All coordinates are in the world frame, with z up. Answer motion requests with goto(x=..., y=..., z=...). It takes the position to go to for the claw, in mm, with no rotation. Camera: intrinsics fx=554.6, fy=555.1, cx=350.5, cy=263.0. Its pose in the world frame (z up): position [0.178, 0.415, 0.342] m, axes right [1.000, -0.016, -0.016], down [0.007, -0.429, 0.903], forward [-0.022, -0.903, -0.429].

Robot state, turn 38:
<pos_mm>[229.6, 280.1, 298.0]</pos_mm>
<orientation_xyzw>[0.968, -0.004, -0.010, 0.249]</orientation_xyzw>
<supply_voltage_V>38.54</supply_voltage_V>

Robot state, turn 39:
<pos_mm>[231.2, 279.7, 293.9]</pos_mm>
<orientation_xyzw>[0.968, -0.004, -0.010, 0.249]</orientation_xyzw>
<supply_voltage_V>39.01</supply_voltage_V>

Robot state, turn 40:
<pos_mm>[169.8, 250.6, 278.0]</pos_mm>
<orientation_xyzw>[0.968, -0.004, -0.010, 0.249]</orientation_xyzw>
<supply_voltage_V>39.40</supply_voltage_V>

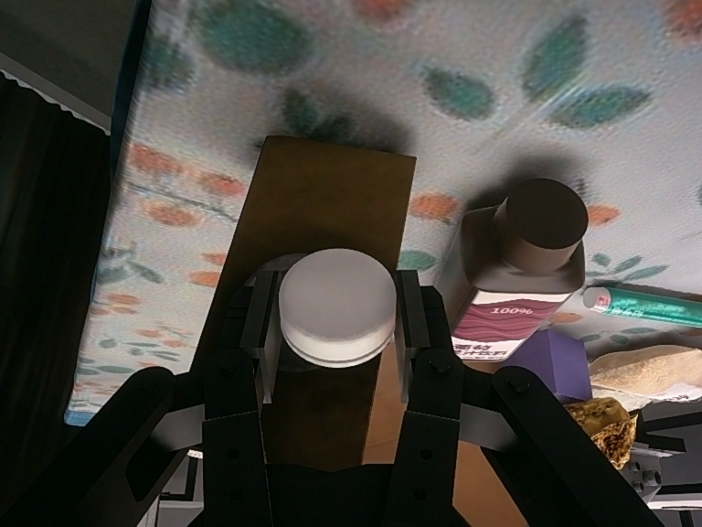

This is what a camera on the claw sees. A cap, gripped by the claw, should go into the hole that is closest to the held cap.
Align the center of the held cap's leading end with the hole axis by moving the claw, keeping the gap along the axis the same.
goto(x=156.0, y=250.9, z=273.1)

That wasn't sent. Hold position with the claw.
goto(x=169.8, y=250.6, z=278.0)

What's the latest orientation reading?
[0.968, -0.004, -0.010, 0.249]

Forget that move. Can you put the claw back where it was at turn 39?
goto(x=231.2, y=279.7, z=293.9)
